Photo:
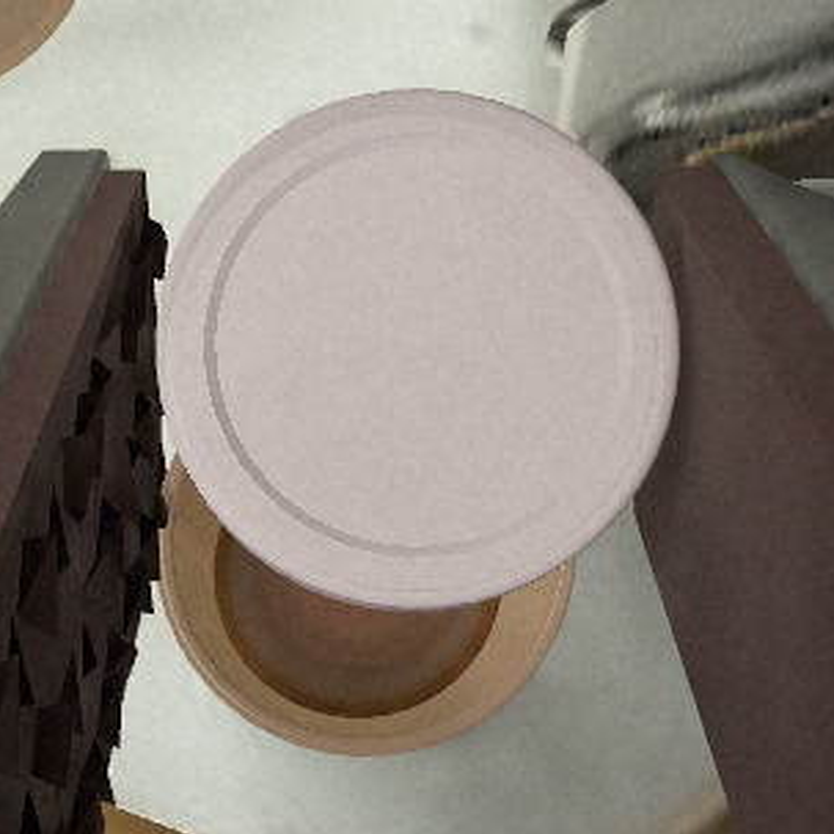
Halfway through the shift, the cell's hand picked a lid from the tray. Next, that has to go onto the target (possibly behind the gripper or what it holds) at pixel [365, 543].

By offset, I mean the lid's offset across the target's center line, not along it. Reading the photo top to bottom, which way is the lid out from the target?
Toward the top
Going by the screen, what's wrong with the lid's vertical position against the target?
It's high
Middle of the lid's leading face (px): [412, 362]
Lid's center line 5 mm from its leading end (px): [417, 345]
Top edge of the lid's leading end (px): [411, 118]
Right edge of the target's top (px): [579, 543]
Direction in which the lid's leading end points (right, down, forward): [0.01, 0.08, 1.00]
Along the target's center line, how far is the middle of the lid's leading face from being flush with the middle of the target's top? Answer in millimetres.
Hard to tell from nearly end-on: probably 2 to 13 mm. A look from the side would help.
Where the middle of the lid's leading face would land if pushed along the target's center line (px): [406, 382]
